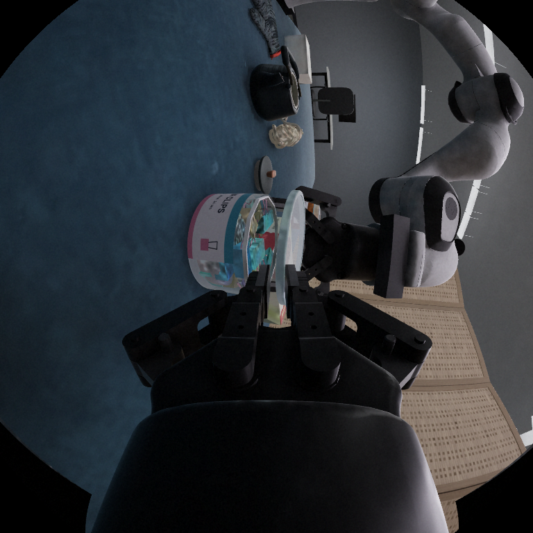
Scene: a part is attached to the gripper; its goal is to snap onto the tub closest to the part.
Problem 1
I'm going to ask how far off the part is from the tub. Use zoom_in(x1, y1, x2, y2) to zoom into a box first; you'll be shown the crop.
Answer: zoom_in(200, 130, 410, 340)
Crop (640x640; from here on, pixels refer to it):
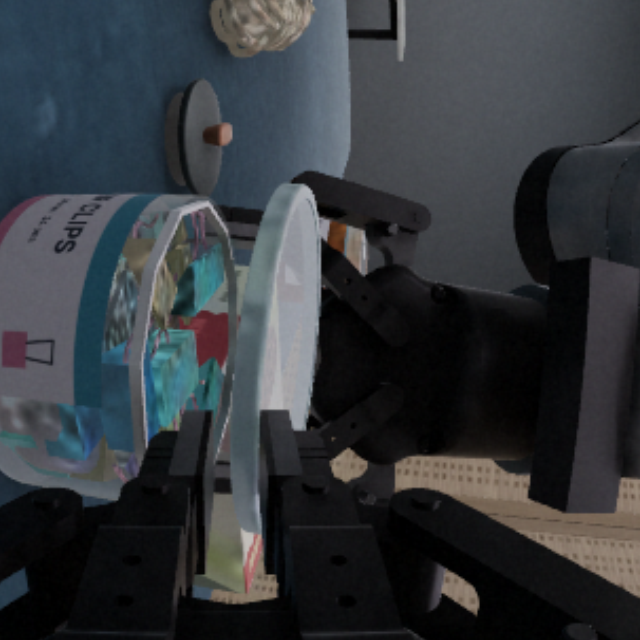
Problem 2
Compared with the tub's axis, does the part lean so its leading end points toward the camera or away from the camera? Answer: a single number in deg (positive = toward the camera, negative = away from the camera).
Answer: 1
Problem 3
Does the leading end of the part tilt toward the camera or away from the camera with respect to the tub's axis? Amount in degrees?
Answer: Toward, 1°
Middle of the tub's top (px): (200,354)
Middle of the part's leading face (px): (275,358)
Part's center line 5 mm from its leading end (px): (292,360)
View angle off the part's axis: 80°
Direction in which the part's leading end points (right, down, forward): [-0.96, -0.13, 0.27]
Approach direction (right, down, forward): [-0.95, -0.10, 0.29]
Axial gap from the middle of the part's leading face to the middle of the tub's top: 24.8 mm
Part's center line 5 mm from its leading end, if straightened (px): (292,360)
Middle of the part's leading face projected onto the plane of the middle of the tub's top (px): (195,351)
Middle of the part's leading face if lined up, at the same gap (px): (278,361)
